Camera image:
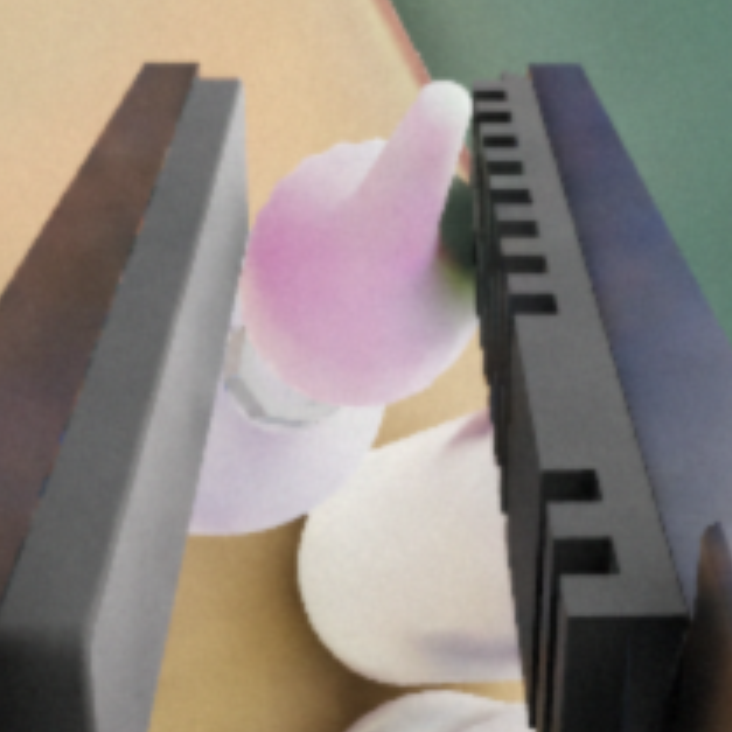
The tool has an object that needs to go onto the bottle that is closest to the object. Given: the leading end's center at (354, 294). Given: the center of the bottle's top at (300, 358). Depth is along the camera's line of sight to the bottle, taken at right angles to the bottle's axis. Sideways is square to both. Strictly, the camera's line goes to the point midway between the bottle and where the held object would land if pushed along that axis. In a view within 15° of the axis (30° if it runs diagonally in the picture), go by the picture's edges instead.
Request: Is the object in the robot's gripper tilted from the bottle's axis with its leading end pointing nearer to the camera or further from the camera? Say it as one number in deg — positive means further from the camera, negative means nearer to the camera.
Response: +7.6
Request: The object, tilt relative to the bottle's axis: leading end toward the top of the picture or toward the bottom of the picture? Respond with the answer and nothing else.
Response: down
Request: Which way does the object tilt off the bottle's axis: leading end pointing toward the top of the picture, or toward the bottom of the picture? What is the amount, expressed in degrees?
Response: 10.7° down
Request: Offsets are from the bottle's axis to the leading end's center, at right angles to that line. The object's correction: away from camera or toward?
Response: Away from the camera.
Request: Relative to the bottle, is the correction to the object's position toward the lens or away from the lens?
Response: Away from the lens
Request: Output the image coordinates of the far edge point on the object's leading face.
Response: (455, 244)
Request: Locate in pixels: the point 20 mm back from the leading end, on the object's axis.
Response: (394, 200)
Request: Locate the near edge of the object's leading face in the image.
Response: (248, 347)
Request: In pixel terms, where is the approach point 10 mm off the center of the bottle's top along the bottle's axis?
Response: (330, 345)
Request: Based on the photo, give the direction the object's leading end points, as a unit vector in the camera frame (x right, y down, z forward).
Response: [-0.18, 0.38, 0.91]
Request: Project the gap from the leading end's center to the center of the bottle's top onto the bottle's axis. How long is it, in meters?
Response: 0.043 m
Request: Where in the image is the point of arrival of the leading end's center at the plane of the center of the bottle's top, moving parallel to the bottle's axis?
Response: (216, 366)
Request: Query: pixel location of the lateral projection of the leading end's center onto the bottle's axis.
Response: (463, 286)
